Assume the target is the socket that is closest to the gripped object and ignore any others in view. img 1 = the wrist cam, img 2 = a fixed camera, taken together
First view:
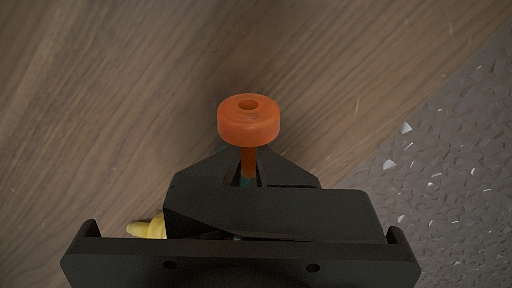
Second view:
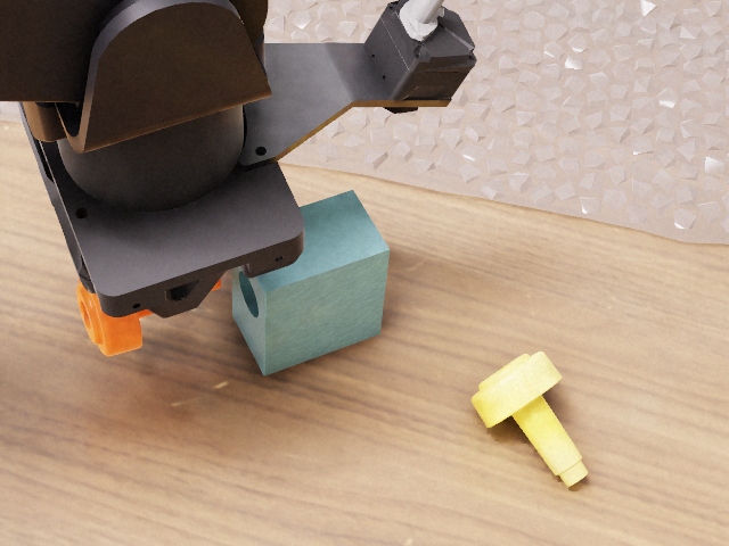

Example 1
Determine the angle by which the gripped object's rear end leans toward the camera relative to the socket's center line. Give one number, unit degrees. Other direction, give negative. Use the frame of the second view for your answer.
1
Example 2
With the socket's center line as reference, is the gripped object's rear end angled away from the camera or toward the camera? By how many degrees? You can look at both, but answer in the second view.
toward, 1°
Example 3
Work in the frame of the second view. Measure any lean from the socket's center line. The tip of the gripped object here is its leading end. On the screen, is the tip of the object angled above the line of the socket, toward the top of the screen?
No
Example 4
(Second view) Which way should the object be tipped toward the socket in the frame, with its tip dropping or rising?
rising
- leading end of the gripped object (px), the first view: x=249, y=173
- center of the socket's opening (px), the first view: x=237, y=177
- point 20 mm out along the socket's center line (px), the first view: x=235, y=153
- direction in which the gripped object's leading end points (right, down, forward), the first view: [0.00, 0.78, 0.63]
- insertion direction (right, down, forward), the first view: [0.02, 0.79, 0.61]
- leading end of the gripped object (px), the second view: x=216, y=275
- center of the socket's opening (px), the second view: x=248, y=294
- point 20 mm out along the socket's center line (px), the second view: x=198, y=311
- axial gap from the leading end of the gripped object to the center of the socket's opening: 9.2 mm
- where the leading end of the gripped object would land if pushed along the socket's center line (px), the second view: x=240, y=267
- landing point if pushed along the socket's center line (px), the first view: x=249, y=183
